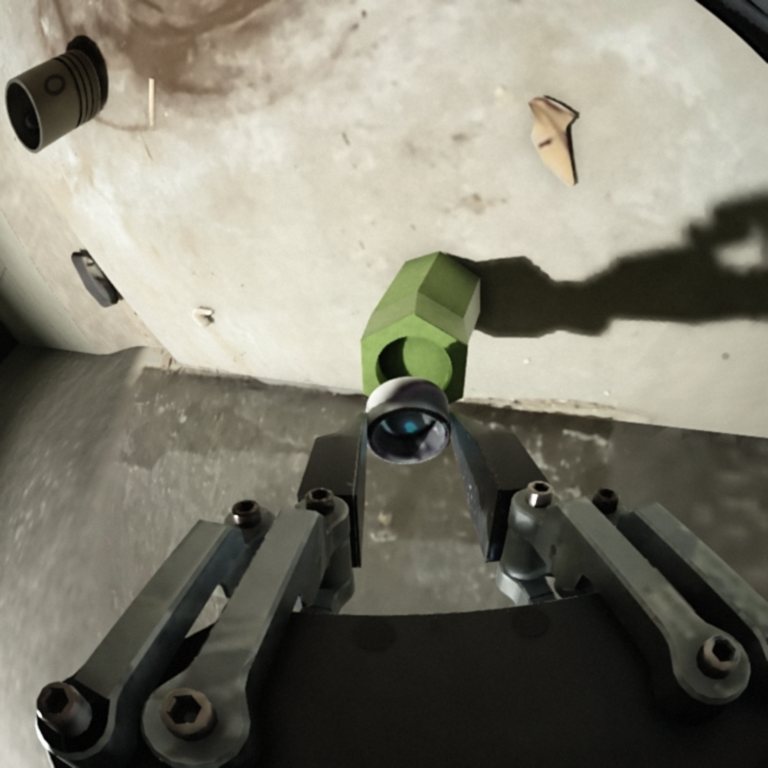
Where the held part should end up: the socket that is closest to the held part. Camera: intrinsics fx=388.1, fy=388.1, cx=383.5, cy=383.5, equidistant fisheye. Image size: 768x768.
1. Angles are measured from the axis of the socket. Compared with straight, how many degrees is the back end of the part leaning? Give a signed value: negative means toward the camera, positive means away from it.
+11°
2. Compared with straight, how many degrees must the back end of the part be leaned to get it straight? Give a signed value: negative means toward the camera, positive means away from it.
-11°
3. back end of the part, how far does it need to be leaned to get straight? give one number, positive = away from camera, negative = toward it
-11°
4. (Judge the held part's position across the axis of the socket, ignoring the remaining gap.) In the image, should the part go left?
No
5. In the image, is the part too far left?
Yes
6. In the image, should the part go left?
No
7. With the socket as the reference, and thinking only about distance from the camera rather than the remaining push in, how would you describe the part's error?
Further from the camera than the target
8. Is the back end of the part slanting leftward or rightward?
It slants rightward.
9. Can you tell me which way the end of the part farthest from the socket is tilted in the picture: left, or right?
Right
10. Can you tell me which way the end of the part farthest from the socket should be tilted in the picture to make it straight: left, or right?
Left
